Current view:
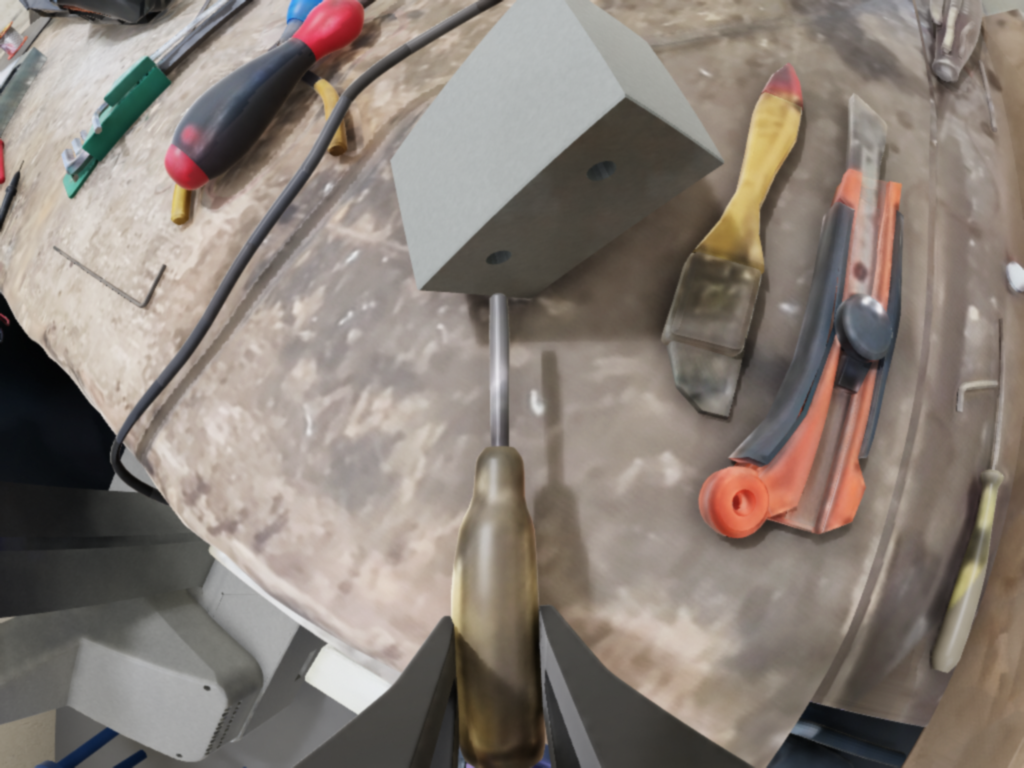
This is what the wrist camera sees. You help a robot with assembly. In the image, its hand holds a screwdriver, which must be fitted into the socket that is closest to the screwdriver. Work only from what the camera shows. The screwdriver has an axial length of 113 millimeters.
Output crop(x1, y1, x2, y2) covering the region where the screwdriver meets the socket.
crop(430, 210, 620, 400)
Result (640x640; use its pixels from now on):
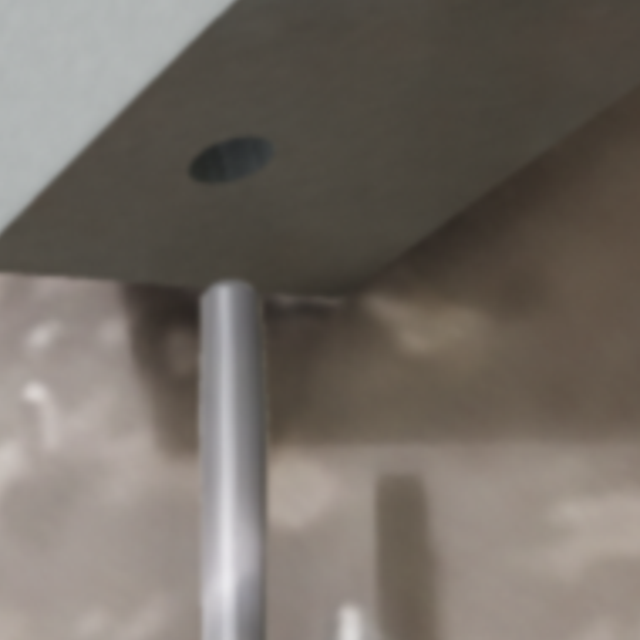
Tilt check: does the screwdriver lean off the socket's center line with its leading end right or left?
right
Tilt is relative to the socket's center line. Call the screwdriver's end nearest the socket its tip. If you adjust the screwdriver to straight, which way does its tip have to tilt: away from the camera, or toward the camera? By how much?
Toward the camera, 3 degrees
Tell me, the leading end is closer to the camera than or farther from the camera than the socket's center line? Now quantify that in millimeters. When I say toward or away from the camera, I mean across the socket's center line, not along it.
farther, 4.7 mm
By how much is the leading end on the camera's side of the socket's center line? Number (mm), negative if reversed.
-4.7
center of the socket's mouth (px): [231, 160]
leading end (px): [231, 288]
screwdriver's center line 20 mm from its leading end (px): [236, 549]
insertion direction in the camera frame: [-0.27, -0.94, 0.23]
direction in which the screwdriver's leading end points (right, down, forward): [-0.03, -0.97, 0.26]
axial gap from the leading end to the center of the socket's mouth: 7.7 mm
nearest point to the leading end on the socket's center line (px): [259, 252]
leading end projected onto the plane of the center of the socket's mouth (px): [205, 198]
